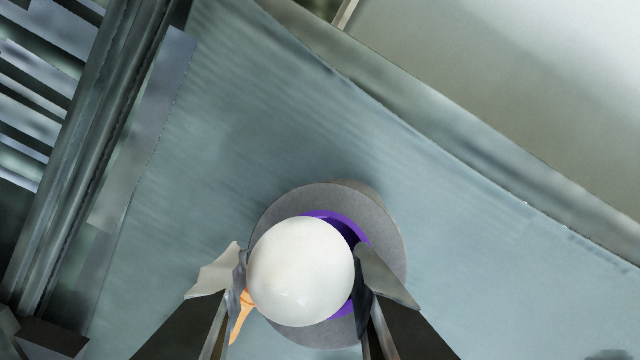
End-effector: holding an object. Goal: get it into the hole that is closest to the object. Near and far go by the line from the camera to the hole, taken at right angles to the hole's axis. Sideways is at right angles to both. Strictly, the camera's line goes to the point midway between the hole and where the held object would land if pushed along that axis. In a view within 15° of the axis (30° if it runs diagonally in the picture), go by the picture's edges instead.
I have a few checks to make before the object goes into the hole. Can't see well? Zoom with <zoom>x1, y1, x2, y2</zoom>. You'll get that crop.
<zoom>200, 160, 400, 360</zoom>
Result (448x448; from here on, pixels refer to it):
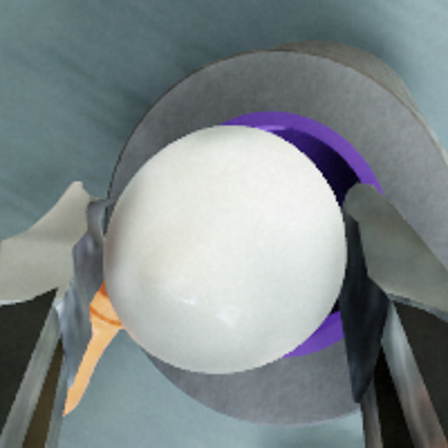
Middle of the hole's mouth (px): (272, 231)
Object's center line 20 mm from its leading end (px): (196, 263)
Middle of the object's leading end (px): (235, 240)

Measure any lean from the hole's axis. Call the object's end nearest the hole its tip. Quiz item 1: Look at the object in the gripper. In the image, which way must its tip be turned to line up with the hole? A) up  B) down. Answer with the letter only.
B
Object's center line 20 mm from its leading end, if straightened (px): (195, 256)
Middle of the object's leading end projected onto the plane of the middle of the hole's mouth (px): (260, 230)
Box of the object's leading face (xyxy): [130, 125, 347, 357]

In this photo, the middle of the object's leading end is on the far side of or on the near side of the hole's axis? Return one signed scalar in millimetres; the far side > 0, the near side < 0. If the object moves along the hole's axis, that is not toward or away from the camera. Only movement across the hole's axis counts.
+2.1

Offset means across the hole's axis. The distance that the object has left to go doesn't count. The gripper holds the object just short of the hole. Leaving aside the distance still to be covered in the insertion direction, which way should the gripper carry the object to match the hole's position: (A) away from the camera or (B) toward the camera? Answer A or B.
B
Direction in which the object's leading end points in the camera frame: [0.24, 0.08, 0.97]
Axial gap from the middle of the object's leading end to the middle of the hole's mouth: 16.4 mm
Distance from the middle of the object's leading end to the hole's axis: 2.4 mm
